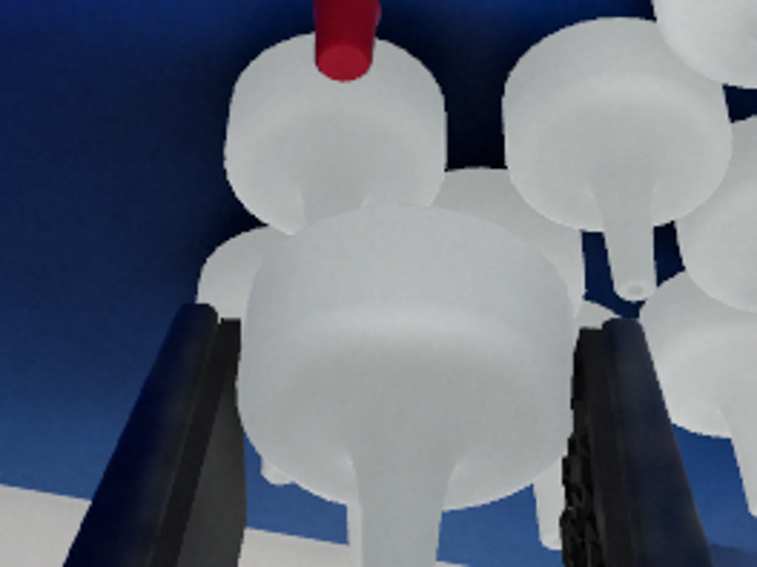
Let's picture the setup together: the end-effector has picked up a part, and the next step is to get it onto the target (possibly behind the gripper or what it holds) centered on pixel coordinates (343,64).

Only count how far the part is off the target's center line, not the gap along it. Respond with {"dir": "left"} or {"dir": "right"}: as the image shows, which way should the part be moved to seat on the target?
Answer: {"dir": "left"}

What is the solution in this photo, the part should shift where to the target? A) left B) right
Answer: A

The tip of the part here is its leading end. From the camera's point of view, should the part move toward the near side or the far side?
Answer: Toward the near side.

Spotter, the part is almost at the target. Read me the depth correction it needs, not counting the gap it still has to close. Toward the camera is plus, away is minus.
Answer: +4.1 mm
